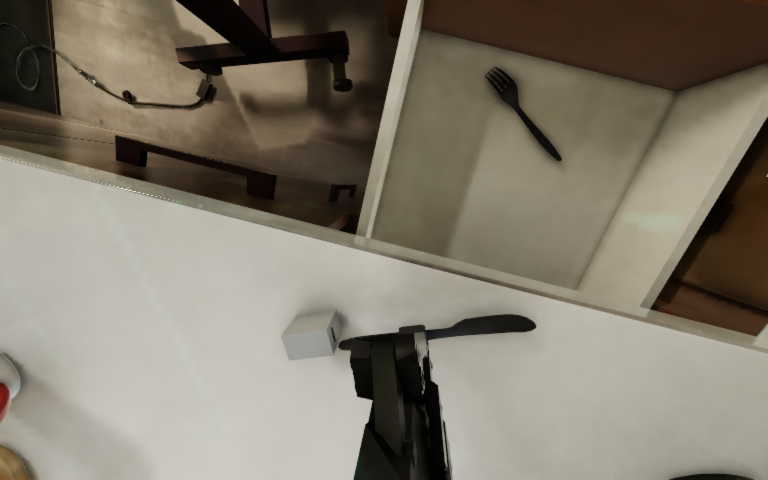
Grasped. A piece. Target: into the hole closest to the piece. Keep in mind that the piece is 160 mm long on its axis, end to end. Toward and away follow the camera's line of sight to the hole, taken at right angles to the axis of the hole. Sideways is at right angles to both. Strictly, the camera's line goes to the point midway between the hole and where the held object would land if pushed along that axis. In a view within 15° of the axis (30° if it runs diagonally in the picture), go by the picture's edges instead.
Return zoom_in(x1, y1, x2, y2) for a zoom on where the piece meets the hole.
zoom_in(280, 290, 380, 390)
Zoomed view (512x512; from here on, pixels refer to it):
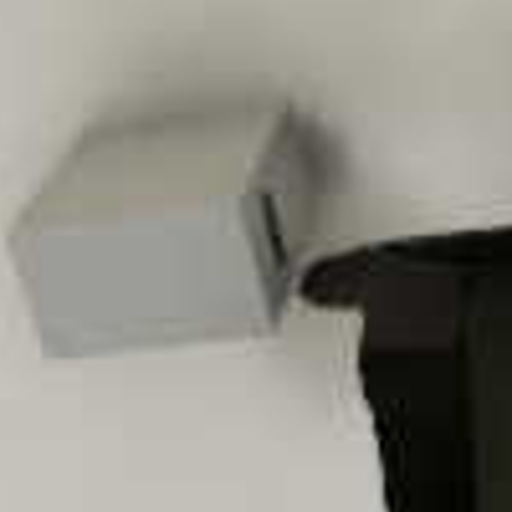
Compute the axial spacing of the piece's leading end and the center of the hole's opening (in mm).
2.5
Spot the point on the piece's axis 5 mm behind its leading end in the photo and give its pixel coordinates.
(328, 283)
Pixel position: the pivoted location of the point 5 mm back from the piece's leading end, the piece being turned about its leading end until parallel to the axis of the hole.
(328, 283)
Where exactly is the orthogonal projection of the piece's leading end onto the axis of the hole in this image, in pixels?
(288, 227)
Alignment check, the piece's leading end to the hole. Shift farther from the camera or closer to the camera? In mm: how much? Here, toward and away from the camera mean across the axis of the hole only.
Can't tell exactly from this view: probably between 6.0 mm closer and 4.0 mm farther. A closer look or another angle would help.
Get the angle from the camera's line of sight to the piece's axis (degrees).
71
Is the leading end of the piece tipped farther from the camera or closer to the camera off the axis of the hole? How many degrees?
0°
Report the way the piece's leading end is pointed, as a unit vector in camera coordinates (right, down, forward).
[-0.98, 0.17, 0.10]
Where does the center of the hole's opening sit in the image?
(273, 229)
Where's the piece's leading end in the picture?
(299, 287)
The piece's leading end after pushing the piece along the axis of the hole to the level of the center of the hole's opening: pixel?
(284, 289)
